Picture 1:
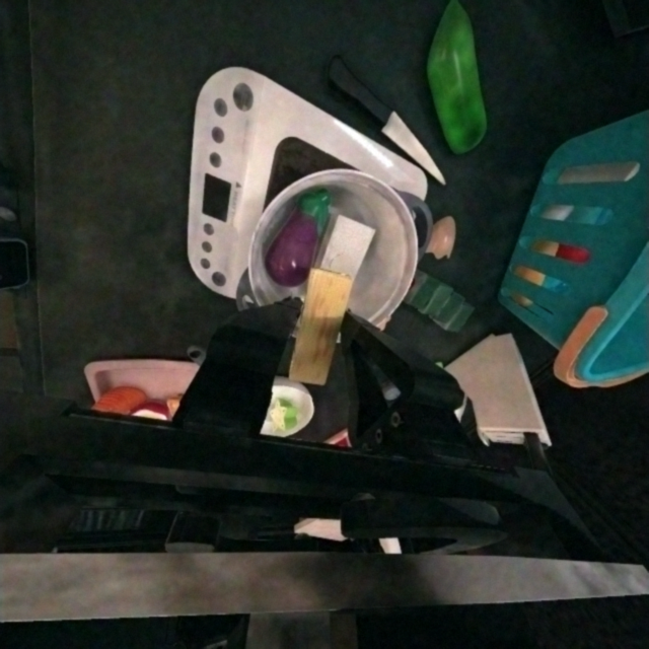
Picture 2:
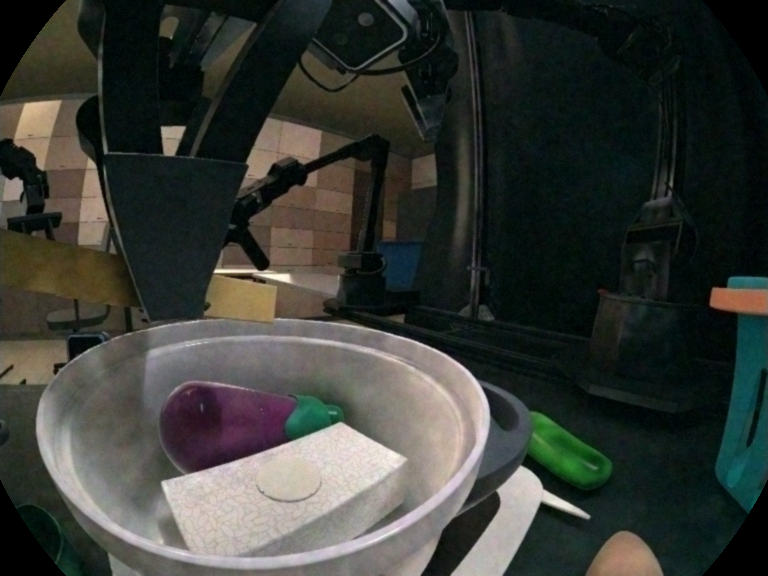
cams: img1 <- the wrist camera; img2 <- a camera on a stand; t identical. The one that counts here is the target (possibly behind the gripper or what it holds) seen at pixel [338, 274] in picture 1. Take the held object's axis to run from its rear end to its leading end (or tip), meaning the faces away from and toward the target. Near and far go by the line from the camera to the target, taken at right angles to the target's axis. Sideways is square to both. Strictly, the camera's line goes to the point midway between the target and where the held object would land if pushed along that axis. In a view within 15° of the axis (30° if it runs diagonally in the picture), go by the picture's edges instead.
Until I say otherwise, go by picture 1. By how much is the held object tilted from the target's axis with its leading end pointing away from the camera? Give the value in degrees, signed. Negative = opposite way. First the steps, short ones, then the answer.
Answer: If it were straight, the held object would be seen about 34° from end-on
It's seen about 20° from end-on
Its rear end leans 34 - 20 = 14° towards the camera, so its leading end points away from the camera
Final answer: 14
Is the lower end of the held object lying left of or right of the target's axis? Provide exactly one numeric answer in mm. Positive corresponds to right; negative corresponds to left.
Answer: -27.8
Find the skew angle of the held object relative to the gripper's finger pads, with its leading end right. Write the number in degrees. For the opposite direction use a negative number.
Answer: 0
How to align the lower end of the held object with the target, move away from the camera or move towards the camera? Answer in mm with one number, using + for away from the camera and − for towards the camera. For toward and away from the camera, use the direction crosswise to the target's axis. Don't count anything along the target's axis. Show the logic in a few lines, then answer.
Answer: Picture 1: leading end at (317, 327), target at (338, 274)
Picture 2: leading end at (122, 305), target at (257, 369)
Let g be the gap along the axis, d the offset away from picture 1's camera, and s the offset to the right in picture 1
s ≈ -27.8 mm
In picture 1 it looks 18.9 mm out along the axis: 0.4 g + 0.89 d + 0.22 s = 18.9
In picture 2 it looks 14.3 mm out along the axis: 0.93 g - 0.34 d - 0.14 s = 14.3
Solving: g = 18.4 mm, d = 19.8 mm
Final answer: -19.8
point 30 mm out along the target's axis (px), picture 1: (351, 291)
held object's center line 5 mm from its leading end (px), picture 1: (318, 330)
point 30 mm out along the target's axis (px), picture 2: (255, 254)
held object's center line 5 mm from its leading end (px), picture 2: (125, 283)
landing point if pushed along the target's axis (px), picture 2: (132, 381)
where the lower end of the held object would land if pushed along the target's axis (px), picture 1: (313, 314)
